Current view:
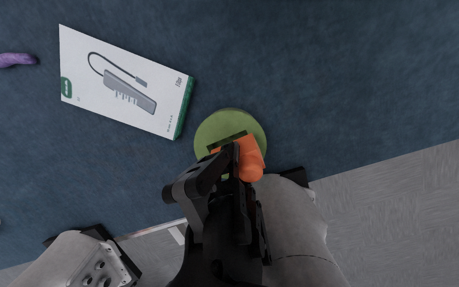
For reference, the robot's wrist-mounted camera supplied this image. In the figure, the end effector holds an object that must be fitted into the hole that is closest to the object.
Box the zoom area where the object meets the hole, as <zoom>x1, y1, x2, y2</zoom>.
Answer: <zoom>210, 80, 320, 190</zoom>
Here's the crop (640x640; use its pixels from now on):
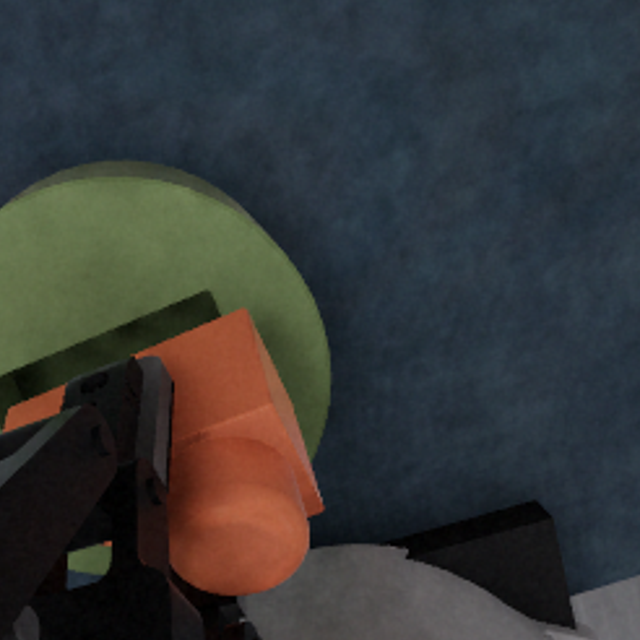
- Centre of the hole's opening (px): (116, 394)
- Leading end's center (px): (148, 406)
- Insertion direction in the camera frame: [0.03, -0.32, 0.95]
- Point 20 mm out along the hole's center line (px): (114, 423)
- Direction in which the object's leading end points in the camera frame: [0.01, -0.55, 0.84]
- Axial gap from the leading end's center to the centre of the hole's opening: 0.014 m
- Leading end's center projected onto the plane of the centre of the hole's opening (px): (148, 386)
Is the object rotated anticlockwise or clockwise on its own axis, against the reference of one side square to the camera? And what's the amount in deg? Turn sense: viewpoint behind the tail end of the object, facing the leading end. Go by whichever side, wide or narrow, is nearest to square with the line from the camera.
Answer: Anticlockwise, 24 deg
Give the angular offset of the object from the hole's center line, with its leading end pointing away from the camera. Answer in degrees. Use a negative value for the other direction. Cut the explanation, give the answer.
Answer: -14
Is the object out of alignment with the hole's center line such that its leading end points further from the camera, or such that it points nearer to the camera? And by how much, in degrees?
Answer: Nearer, 14 deg
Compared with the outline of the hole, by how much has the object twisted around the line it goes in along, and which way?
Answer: Anticlockwise, 3°.
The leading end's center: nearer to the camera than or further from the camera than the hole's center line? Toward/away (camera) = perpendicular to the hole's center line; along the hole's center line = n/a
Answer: Nearer
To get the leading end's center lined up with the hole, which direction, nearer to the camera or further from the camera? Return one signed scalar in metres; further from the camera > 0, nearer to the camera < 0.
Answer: 0.002
